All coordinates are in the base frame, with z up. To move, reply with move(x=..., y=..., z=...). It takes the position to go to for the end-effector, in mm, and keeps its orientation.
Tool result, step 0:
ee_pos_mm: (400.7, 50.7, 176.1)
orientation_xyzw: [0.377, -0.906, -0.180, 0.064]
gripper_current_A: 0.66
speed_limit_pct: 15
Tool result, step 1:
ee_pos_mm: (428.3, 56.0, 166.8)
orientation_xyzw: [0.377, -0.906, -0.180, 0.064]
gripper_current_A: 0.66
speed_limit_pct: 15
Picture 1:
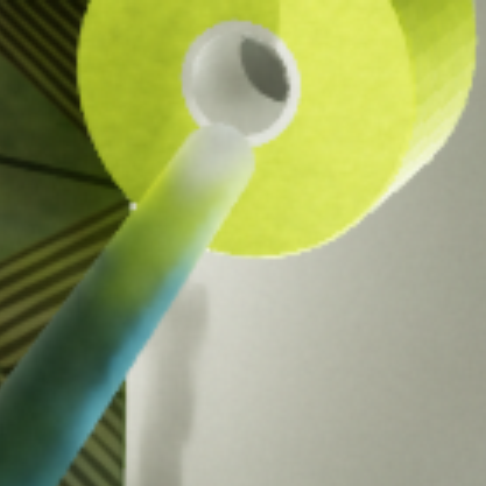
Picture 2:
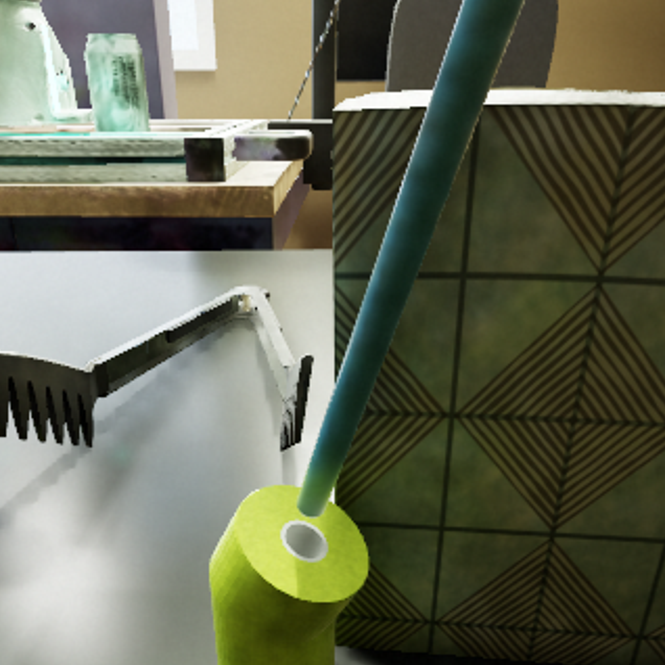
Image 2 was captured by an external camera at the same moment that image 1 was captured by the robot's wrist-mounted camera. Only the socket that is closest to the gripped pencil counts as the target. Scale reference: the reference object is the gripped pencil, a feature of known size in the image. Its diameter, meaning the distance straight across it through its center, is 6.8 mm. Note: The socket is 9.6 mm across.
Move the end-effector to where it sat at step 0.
move(x=400.7, y=50.7, z=176.1)
